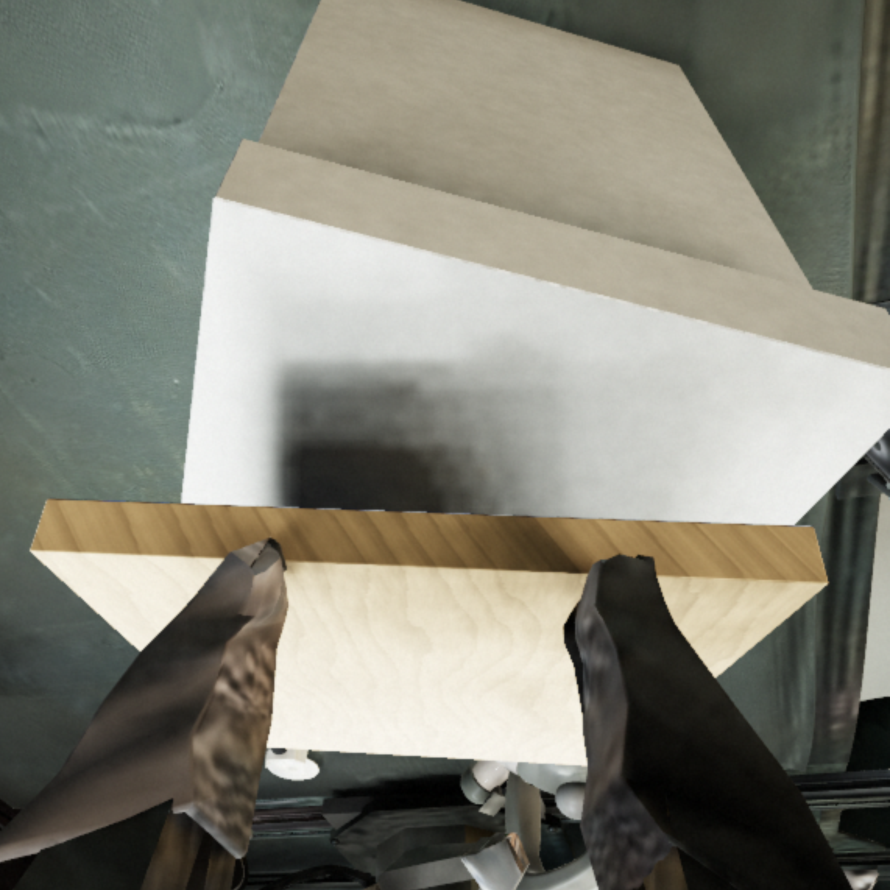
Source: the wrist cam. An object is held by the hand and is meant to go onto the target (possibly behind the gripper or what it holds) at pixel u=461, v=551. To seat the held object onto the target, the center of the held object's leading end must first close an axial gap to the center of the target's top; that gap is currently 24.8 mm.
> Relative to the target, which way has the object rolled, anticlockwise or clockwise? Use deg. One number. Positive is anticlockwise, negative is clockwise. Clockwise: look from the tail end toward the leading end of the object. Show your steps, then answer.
Across its leading end, its midline runs from [182, 645] to [672, 669]
Matched to the target, that would run from [173, 625] to [646, 686]
So it's rolled about 16° anticlockwise
Final answer: 16
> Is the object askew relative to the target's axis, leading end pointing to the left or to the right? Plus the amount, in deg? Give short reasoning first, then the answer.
Leading end at [422, 657]
10 mm back along its center line: [420, 714]
If it were straight, that would be at [420, 710]
The difference has a component of 0.5 px to the left
At about 5.71 px/mm, that's 0.5 / 5.71 = 0.1 mm
Its tail end leans asin(0.1 / 10) = 1° that way, so its leading end points to the right
Final answer: 1° right
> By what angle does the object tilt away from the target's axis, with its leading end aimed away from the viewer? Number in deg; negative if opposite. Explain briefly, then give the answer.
Leading end at [422, 657]
10 mm back along its center line: [420, 714]
If it were straight, that would be at [420, 710]
The difference has a component of 6.5 px away from the viewer
At about 2.68 px/mm, that's 6.5 / 2.68 = 2.4 mm
Its tail end leans asin(2.4 / 10) = 14° that way, so its leading end points toward the viewer
Final answer: -14
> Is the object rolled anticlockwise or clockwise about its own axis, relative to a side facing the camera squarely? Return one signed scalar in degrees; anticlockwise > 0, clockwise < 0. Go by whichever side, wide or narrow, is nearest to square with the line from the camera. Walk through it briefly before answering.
Across its leading end, its midline runs from [182, 645] to [672, 669]
Square to the camera, that would run from [181, 644] to [671, 670]
So it's rolled about 1° anticlockwise
Final answer: 1
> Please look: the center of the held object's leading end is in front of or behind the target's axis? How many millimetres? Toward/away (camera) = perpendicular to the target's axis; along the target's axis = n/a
1.2 mm in front
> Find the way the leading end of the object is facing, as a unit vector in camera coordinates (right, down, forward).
[0.06, -0.83, 0.55]
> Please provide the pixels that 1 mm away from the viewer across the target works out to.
2.9
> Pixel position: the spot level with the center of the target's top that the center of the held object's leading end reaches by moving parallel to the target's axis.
[426, 547]
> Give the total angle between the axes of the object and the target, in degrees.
14
